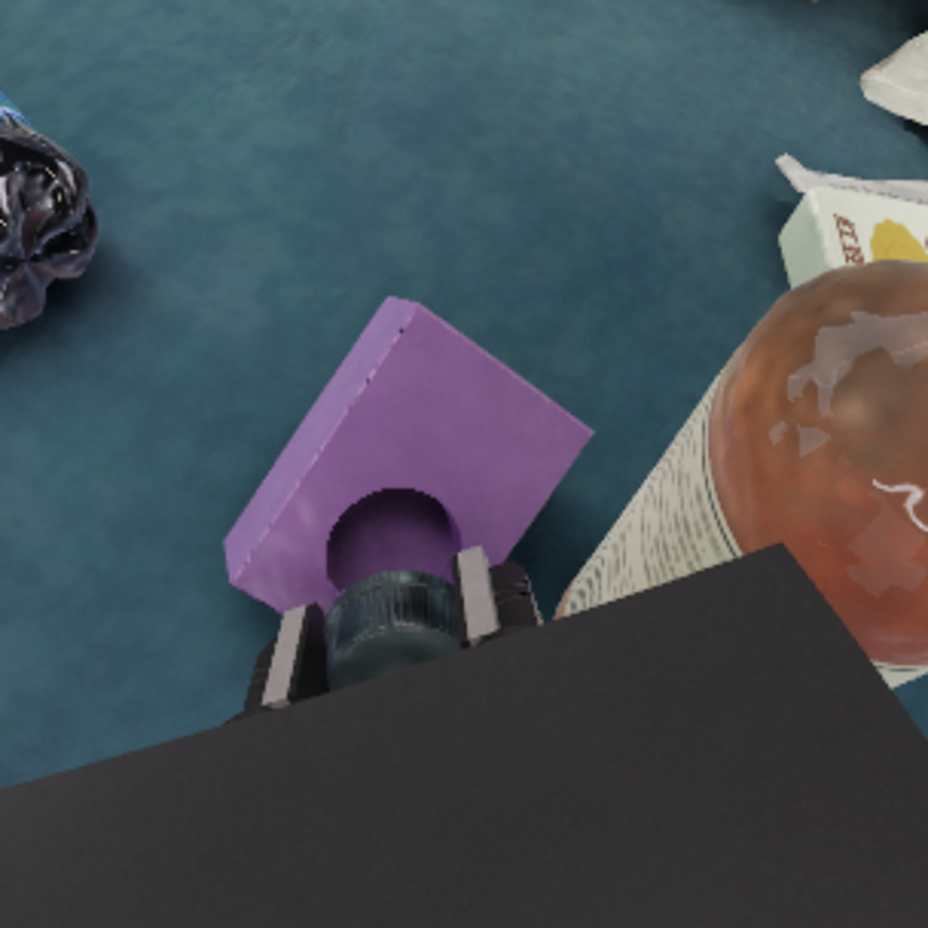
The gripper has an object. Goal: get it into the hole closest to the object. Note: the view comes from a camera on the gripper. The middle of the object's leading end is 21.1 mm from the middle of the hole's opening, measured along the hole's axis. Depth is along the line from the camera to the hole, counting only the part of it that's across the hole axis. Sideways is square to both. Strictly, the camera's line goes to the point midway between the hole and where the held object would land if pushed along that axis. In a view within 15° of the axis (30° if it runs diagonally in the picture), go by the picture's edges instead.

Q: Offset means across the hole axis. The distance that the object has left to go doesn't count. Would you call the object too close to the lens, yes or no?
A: No
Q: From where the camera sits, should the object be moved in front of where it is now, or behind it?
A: in front
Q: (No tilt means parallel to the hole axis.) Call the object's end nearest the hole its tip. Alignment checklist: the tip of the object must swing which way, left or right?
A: left
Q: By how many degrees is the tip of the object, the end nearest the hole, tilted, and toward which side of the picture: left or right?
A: 17° to the right
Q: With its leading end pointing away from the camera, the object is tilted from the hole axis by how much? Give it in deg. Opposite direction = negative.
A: -15
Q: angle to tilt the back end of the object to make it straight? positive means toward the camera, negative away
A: +15°
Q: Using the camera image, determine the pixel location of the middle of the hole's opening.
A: [395, 556]
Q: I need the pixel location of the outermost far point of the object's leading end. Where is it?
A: [433, 669]
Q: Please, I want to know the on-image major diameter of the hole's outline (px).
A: 140 px
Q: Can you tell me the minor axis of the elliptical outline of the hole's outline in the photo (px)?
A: 130 px
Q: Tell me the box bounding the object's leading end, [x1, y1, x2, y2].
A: [324, 568, 473, 677]
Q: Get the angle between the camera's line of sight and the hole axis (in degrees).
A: 22 degrees
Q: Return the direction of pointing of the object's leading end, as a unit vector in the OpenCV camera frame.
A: [-0.05, -0.64, 0.77]
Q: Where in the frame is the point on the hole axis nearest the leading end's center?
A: [416, 588]
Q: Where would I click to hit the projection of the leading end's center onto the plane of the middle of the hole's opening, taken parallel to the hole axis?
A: [379, 591]
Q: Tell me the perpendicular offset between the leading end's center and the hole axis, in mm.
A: 9 mm
